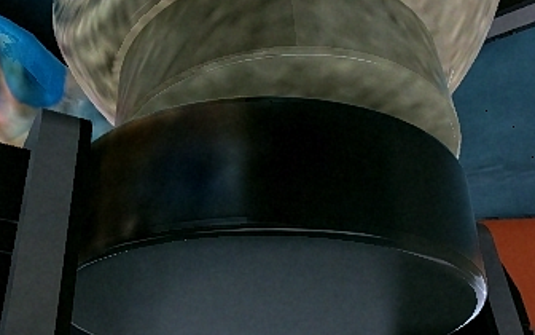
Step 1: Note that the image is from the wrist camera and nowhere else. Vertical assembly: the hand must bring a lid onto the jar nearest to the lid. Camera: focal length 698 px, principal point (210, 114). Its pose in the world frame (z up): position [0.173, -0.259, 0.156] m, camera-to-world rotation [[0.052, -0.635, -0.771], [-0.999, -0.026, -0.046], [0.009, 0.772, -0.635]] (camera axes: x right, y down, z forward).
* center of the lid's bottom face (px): (261, 201)
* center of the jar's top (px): (284, 173)
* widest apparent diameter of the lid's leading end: 400 px
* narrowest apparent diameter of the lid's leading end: 178 px
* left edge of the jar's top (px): (113, 185)
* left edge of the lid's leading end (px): (72, 206)
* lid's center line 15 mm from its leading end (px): (263, 296)
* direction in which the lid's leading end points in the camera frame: [0.03, -0.84, 0.54]
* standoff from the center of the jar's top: 5 mm
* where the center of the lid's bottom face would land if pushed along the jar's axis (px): (260, 177)
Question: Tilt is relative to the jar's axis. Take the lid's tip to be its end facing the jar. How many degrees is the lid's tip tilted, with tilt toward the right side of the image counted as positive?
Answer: 3°
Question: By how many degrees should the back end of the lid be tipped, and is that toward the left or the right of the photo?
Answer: 3°, toward the right.
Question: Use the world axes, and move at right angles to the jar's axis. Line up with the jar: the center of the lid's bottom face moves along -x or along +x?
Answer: +x
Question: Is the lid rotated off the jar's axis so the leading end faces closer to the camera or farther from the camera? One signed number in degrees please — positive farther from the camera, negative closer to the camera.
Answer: -7
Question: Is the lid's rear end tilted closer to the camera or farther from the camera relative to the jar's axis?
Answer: farther
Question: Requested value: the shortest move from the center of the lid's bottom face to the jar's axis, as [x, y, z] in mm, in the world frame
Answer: [1.3, -3.7, 0.0]
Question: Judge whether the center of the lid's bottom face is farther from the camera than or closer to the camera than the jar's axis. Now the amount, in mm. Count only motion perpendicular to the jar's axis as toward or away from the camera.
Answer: farther, 1 mm
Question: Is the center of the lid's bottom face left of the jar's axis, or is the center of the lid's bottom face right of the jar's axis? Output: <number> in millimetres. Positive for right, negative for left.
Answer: -4
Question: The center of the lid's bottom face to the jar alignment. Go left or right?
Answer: right
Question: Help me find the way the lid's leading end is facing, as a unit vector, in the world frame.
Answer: [0.12, -0.03, -0.99]
